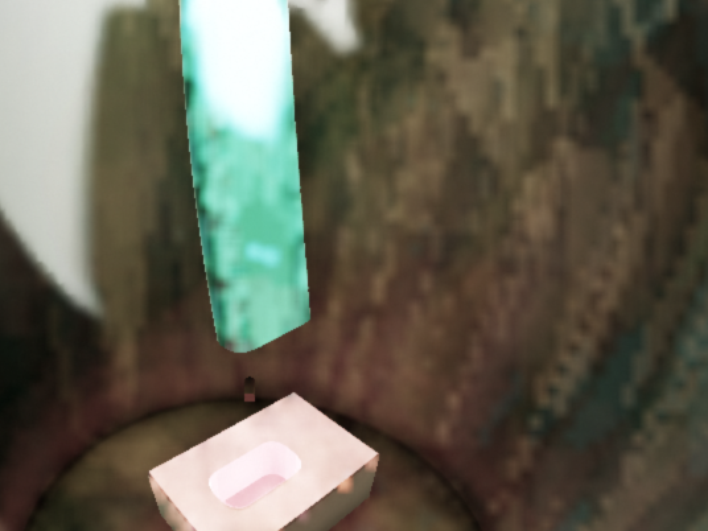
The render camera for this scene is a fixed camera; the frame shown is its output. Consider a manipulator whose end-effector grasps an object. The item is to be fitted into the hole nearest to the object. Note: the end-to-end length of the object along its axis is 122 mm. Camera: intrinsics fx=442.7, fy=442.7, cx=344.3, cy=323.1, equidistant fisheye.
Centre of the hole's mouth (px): (255, 473)
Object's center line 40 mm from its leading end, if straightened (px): (281, 56)
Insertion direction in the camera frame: [-0.11, 0.85, 0.52]
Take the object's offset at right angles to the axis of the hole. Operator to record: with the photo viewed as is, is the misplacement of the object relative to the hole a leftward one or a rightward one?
Rightward
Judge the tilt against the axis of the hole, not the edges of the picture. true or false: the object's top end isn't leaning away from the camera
false
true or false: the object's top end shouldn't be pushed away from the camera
true
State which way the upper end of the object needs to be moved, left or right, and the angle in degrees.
Right, 7 degrees
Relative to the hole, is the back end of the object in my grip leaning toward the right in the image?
No
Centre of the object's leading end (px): (265, 328)
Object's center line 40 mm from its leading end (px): (244, 58)
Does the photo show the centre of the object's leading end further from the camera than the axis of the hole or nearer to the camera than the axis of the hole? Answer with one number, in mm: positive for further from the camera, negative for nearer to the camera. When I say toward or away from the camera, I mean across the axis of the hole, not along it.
5.3
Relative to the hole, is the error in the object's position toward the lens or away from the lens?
Away from the lens
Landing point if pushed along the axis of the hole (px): (264, 452)
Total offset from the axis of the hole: 5.6 mm
